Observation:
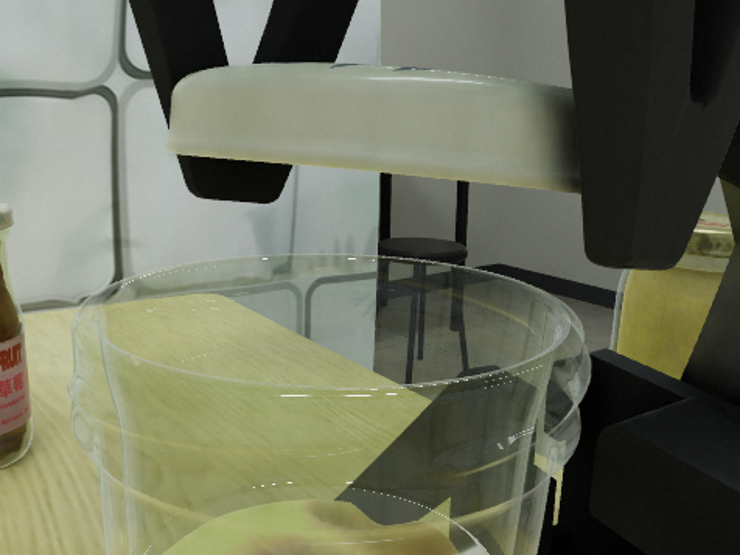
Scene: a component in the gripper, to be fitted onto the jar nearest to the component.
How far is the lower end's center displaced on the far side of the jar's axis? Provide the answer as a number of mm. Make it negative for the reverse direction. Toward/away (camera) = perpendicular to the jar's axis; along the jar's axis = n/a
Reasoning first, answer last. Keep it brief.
Lower end at (420, 172), jar at (328, 299)
Gap along the axis ≈ 12.7 mm
Pushed straight on, it lands at (416, 278)
Its miss has a component of 24.0 px away from the camera
Scale that way ≈ 2.04 px/mm
Offset = 24.0 / 2.04 = 11.8 mm
Answer: 11.8
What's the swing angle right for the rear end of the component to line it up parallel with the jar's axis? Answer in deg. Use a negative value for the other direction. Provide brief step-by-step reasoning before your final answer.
Lower end at (420, 172)
10 mm back along its center line: (427, 88)
If it were straight, that would be at (421, 87)
The difference has a component of 5.7 px right
At about 8.52 px/mm, that's 5.7 / 8.52 = 0.7 mm
Its rear end leans asin(0.7 / 10) = 4° that way, so its lower end points left
Answer: -4
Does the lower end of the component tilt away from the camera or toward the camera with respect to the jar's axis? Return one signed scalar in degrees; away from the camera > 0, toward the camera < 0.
-4
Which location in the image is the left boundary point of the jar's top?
(87, 290)
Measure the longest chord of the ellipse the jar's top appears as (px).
507 px
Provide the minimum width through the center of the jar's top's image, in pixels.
138 px
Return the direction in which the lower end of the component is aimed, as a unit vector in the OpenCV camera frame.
[-0.07, 0.98, 0.18]
